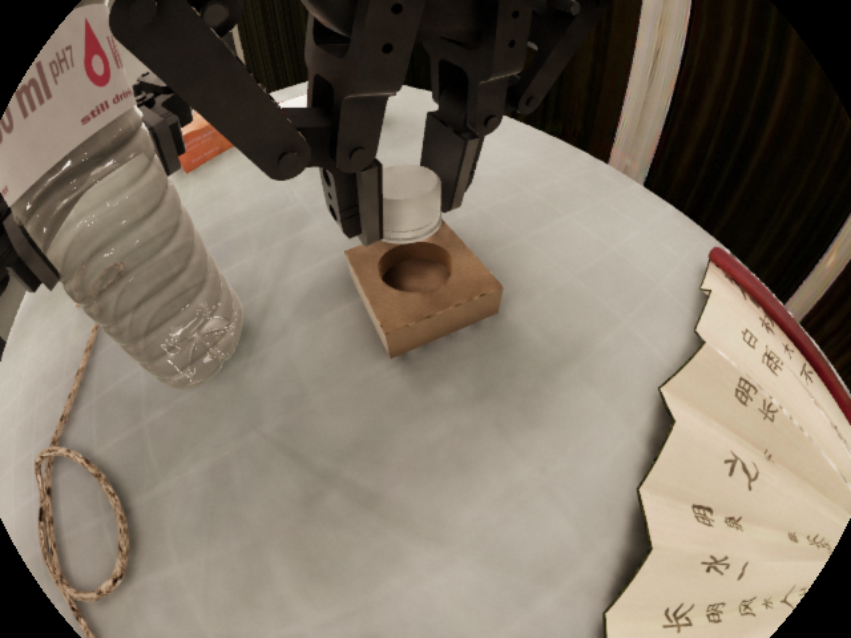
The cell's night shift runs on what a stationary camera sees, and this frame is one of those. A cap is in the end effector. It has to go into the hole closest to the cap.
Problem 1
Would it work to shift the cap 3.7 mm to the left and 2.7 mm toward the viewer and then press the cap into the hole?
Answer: No. That move goes the wrong way. Swing the cap's top 3° away from the viewer, pivoting on its lower end. Shift the cap 3.7 mm to the right and 2.7 mm toward the viewer. Then push it straight in.
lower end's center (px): x=402, y=218
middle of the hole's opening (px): x=415, y=264
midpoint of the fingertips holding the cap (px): x=402, y=200
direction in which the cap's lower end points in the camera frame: [0.00, 0.57, 0.82]
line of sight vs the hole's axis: 47°
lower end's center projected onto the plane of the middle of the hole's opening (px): x=407, y=261
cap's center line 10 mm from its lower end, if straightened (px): x=401, y=198
